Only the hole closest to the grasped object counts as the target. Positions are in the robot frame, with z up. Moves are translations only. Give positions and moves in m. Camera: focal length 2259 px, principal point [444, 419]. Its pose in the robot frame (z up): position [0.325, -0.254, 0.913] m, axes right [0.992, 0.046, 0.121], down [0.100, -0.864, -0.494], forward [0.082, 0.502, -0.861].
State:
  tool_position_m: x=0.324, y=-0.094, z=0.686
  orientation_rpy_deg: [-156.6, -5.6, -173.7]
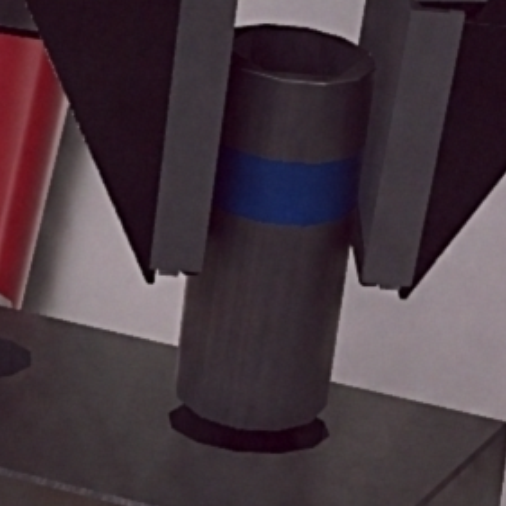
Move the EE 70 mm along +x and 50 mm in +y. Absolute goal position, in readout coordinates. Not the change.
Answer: x=0.394, y=-0.044, z=0.686
